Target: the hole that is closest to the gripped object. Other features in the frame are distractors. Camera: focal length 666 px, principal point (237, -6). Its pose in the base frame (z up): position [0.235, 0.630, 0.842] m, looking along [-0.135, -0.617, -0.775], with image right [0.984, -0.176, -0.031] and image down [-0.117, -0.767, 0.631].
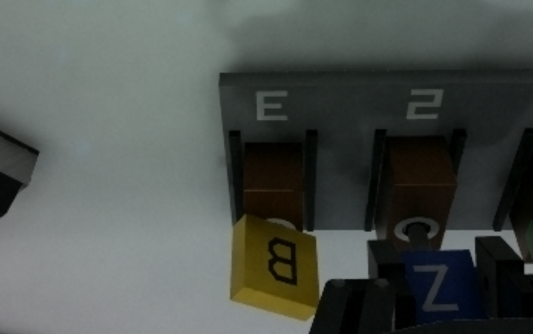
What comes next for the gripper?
Tilt the gripped object's rear end 3 degrees left and 4 degrees farther from the camera, pivoting on its leading end. Shift the gripped object 2.1 mm farther from the camera. Then guide it straight in.
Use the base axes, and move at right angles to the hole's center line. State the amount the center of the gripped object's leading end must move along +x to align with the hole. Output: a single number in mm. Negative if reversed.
0.3
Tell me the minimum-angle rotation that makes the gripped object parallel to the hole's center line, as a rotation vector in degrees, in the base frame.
[5, -3, 0]
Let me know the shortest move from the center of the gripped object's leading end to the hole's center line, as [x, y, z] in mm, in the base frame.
[0.3, -2.0, 0.0]
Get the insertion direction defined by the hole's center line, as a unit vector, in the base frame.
[0.00, 0.00, -1.00]
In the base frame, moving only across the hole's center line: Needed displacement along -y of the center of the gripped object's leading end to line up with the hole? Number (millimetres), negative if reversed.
2.0
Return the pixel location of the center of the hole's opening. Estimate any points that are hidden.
(416, 229)
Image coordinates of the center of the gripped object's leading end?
(415, 228)
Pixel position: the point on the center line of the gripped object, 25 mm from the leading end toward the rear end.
(435, 303)
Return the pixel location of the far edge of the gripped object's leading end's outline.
(416, 233)
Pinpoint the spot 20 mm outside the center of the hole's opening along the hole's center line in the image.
(428, 291)
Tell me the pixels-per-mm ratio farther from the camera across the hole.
1.7
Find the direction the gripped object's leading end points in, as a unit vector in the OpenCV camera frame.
[0.00, -0.56, 0.83]
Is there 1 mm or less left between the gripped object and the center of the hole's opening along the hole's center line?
Yes
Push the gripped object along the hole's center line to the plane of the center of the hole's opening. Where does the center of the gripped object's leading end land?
(415, 226)
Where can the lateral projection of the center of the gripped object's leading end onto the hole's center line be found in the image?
(416, 231)
